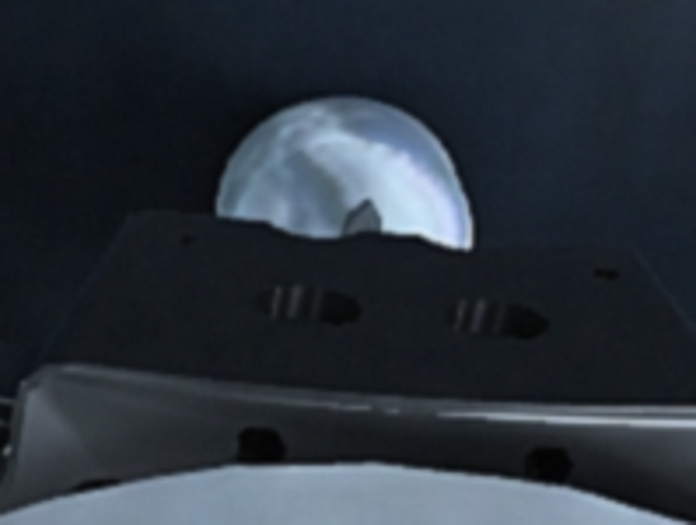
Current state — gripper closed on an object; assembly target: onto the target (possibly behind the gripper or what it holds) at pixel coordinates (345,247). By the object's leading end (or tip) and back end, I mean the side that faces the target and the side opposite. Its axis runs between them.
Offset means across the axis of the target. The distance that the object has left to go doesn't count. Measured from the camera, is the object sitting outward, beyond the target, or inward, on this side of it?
Inward
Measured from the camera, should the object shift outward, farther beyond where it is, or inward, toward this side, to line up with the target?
Outward
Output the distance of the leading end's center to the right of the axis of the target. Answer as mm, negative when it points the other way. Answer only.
+0.6
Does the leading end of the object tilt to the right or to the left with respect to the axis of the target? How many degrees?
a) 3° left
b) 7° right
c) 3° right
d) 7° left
b
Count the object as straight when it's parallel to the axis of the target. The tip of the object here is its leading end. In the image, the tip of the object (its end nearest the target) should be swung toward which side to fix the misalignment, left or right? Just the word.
left
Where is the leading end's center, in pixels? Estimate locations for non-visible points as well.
(352, 257)
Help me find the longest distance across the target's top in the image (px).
250 px
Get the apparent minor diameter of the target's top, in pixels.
215 px
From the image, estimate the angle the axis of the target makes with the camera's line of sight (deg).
29°
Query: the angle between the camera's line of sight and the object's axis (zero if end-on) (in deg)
30°
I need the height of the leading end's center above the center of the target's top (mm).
7.6 mm
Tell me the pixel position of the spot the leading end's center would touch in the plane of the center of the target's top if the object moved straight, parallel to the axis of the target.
(347, 231)
